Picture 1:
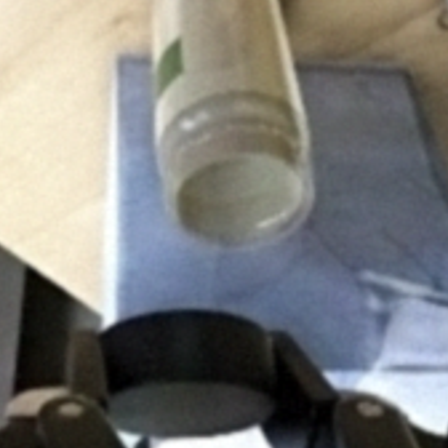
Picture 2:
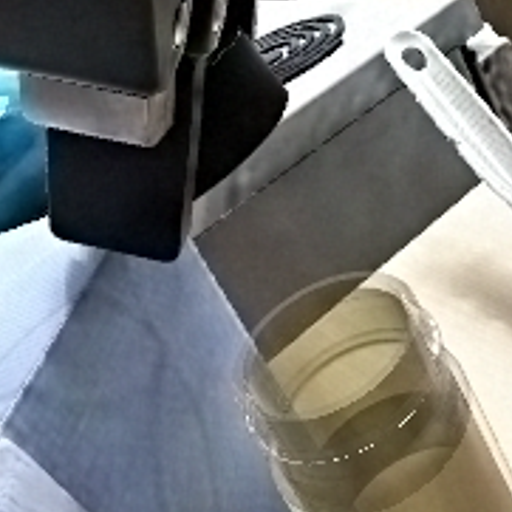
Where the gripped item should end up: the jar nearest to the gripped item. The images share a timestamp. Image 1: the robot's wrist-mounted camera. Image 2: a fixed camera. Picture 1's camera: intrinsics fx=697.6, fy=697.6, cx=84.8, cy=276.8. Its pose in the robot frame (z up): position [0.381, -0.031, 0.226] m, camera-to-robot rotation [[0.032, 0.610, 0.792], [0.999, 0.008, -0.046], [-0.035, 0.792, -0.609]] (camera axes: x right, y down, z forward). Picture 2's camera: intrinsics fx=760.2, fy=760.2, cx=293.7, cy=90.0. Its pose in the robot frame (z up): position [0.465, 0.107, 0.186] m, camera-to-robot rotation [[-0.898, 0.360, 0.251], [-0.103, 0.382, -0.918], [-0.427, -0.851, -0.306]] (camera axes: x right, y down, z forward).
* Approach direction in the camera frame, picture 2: [0.43, 0.85, 0.31]
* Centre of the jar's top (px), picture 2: (323,339)
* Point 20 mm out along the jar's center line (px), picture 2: (274,250)
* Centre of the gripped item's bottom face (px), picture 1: (180,348)
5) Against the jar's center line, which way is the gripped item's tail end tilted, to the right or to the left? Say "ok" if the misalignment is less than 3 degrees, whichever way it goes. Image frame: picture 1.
ok
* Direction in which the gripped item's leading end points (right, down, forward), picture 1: [0.01, -0.87, 0.49]
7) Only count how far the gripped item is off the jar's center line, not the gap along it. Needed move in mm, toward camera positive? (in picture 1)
8.1 mm
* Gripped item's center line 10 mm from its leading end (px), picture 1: (182,388)
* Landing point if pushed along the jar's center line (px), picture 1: (173,234)
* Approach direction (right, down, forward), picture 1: [0.03, -0.79, 0.61]
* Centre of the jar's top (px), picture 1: (238,206)
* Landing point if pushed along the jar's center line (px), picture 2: (279,301)
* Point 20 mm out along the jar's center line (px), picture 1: (247,268)
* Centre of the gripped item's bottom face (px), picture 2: (197,156)
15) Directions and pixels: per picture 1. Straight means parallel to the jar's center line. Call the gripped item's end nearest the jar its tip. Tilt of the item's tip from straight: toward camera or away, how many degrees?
Toward, 8.3°
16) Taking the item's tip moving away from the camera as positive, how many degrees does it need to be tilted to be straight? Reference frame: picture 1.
8.3°
